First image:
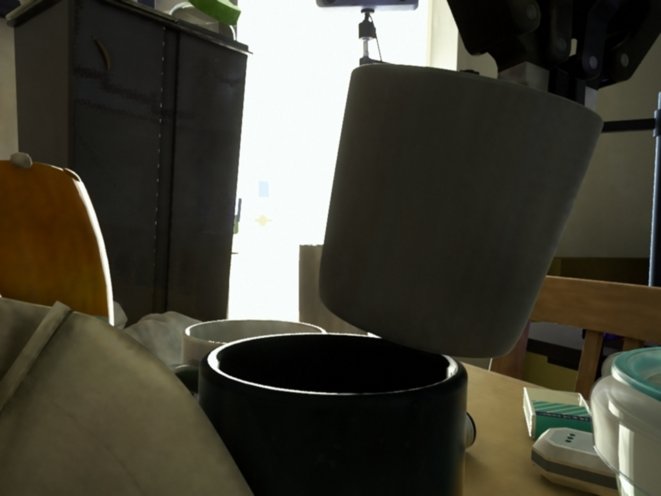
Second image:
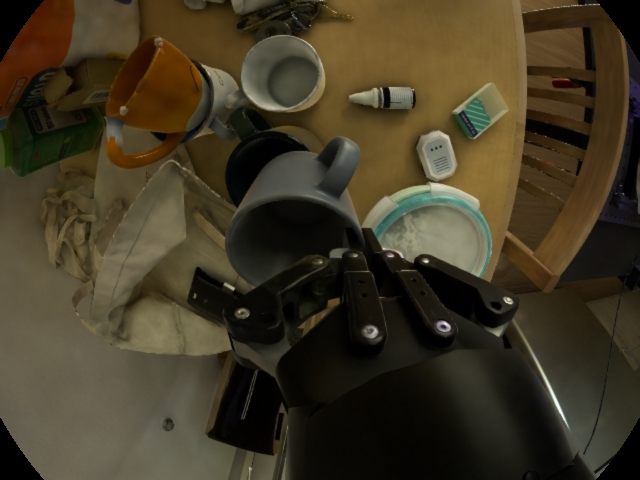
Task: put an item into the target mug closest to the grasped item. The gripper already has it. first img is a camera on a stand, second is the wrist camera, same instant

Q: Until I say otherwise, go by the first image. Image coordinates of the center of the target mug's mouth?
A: (333, 357)

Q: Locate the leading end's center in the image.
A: (413, 317)

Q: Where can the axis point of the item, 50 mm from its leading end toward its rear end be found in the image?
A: (447, 191)

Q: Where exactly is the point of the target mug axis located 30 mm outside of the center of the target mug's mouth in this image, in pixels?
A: (336, 275)

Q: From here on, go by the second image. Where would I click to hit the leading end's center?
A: (300, 189)

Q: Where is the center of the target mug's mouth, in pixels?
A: (269, 180)

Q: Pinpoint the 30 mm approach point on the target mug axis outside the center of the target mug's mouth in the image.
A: (259, 190)

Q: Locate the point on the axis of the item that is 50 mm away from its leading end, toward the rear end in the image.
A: (297, 224)

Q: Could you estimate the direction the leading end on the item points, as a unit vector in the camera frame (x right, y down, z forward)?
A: [-0.01, -0.65, 0.76]

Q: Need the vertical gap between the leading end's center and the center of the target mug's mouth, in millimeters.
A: 14 mm

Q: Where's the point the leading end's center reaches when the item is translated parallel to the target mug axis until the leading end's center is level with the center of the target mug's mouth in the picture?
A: (302, 185)

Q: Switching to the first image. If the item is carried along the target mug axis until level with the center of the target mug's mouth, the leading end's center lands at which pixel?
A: (411, 352)

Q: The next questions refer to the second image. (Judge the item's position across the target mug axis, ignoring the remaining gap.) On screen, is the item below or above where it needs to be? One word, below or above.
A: below

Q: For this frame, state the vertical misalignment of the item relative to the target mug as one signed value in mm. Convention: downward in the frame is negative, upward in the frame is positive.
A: -5 mm

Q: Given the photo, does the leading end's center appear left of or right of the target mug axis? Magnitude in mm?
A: Right, 32 mm

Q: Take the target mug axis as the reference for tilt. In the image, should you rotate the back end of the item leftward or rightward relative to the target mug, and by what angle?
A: Leftward, 5.6°

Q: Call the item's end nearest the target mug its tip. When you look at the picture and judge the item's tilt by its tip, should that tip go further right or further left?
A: The tip should go further right.

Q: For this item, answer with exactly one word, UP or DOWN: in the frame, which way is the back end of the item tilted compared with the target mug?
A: DOWN

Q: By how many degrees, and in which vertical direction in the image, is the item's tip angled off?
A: 12.6° up

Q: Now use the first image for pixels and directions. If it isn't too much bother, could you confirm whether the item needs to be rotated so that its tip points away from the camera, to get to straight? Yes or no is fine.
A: No

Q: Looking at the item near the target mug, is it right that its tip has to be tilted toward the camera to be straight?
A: Yes
